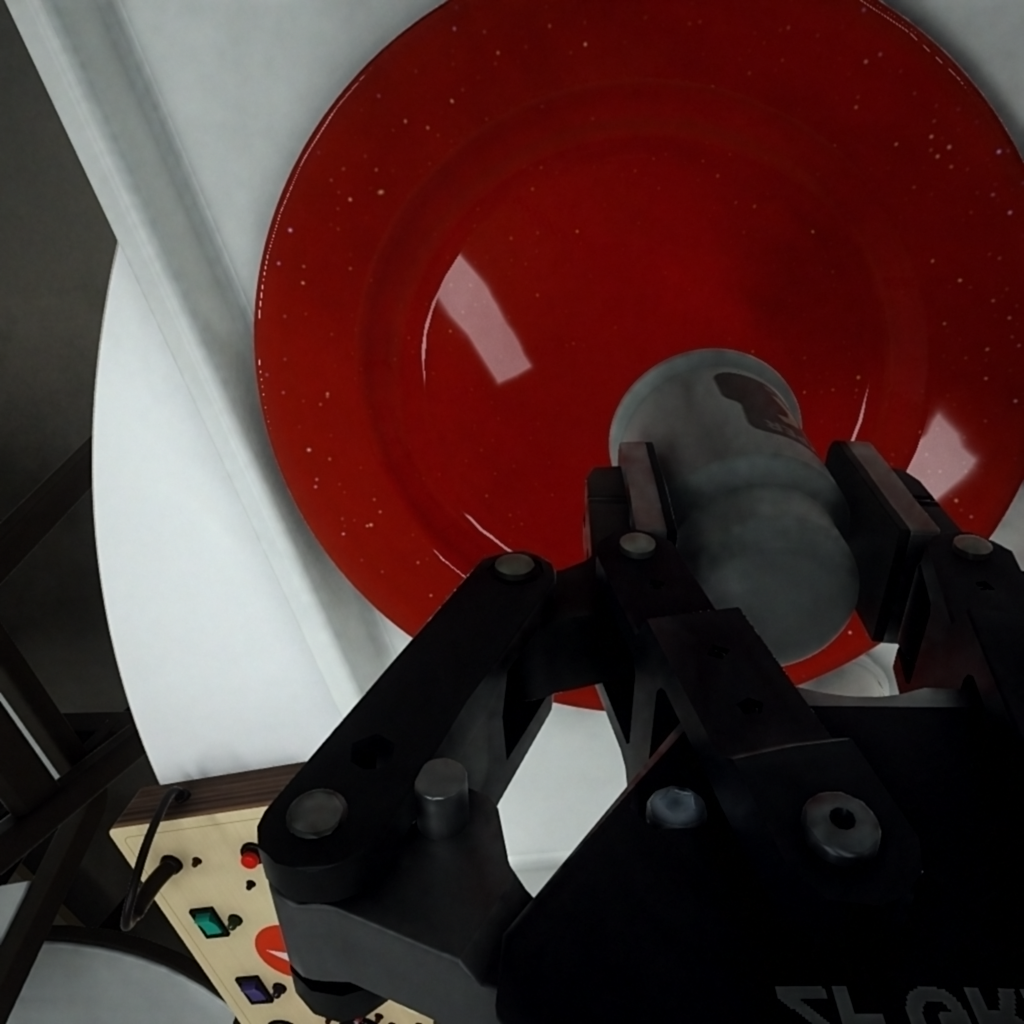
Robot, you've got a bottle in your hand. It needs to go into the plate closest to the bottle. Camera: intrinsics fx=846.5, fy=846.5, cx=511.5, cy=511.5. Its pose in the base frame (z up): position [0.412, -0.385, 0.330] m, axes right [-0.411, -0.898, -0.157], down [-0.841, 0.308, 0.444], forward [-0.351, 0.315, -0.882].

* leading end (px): [703, 438]
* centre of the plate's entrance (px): [626, 395]
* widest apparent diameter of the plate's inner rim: 559 px
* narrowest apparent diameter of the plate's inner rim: 530 px
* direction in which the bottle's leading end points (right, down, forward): [0.03, -0.48, 0.88]
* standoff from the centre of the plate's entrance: 86.9 mm
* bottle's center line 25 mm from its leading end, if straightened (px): [708, 481]
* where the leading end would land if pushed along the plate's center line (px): [692, 341]
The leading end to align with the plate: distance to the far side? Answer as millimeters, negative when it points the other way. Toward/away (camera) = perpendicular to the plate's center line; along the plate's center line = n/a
18.7
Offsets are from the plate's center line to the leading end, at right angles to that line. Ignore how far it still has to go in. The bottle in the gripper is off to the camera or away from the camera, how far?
To the camera, 18.7 mm.
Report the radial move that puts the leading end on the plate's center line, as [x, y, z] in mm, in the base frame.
[-9.8, 26.6, 0.0]
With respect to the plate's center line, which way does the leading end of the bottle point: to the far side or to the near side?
near side
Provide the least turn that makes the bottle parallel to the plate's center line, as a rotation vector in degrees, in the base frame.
[-6, 5, 0]
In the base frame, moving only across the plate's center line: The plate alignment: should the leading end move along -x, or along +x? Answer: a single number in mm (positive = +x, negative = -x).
-9.8
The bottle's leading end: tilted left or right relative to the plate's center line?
left
